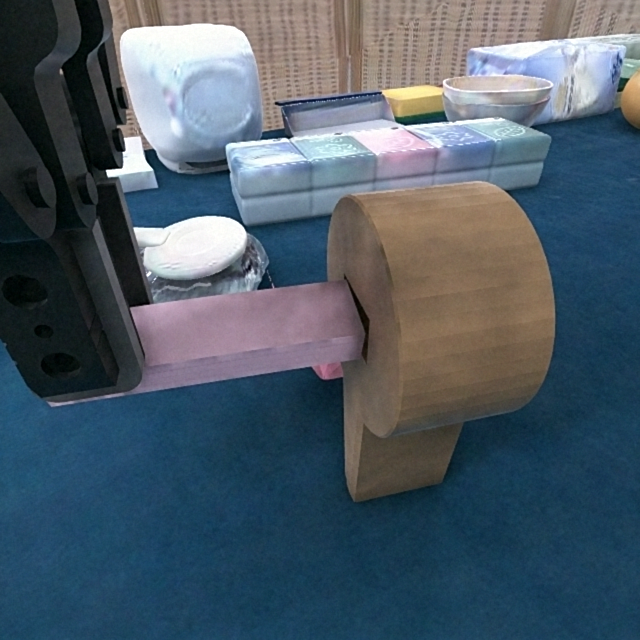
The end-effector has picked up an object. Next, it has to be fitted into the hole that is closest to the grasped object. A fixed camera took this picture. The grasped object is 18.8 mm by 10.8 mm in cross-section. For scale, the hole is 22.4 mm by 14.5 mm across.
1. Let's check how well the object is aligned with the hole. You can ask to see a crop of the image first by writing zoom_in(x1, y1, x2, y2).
zoom_in(40, 130, 410, 500)
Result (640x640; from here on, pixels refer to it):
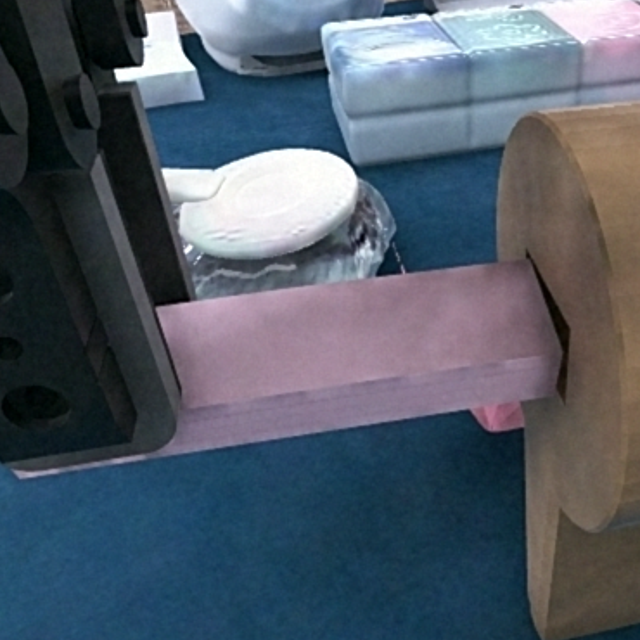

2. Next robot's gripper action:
Turn the object 14° counterclockwise, as seen from its tail end. Then guide it straight in.

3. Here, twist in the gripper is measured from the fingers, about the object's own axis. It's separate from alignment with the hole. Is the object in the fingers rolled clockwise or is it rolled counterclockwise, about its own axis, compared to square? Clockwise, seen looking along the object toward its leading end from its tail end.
clockwise
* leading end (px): (541, 326)
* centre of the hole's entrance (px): (544, 324)
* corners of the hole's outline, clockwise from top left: (526, 247), (570, 328), (565, 407), (524, 320)
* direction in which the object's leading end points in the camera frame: [0.98, -0.13, 0.17]

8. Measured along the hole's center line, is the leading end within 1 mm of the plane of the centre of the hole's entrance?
yes
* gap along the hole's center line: 0.5 mm
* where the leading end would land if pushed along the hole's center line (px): (544, 325)
